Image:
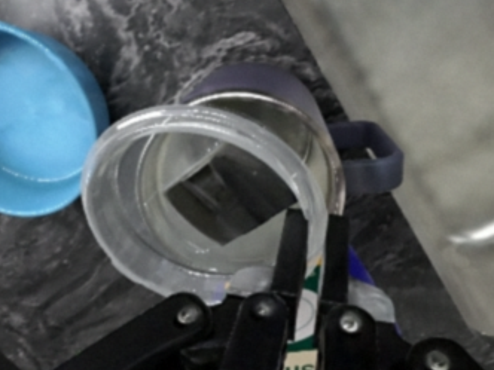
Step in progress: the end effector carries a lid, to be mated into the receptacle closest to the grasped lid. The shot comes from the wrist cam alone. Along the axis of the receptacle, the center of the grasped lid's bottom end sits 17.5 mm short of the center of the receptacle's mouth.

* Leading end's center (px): (208, 199)

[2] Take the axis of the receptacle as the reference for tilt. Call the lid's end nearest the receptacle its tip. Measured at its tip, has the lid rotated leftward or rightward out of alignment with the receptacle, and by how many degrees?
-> Rightward, 2°

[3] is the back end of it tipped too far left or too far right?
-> left
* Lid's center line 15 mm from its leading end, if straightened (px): (202, 217)
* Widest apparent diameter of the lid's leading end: 207 px
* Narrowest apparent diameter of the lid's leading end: 160 px
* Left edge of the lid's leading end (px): (112, 168)
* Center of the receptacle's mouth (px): (236, 198)
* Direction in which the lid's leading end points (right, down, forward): [0.21, -0.61, 0.76]
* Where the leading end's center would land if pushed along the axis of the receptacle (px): (215, 182)
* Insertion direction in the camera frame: [0.12, -0.44, 0.89]

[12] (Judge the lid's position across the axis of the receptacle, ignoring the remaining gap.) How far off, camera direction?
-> 4.8 mm too close to the camera.

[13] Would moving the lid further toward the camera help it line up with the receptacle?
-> No
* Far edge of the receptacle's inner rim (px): (213, 275)
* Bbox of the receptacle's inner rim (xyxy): [142, 100, 337, 279]

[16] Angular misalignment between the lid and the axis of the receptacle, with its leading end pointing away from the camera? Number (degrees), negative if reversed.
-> -13

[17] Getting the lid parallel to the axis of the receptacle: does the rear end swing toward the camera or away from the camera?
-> Toward
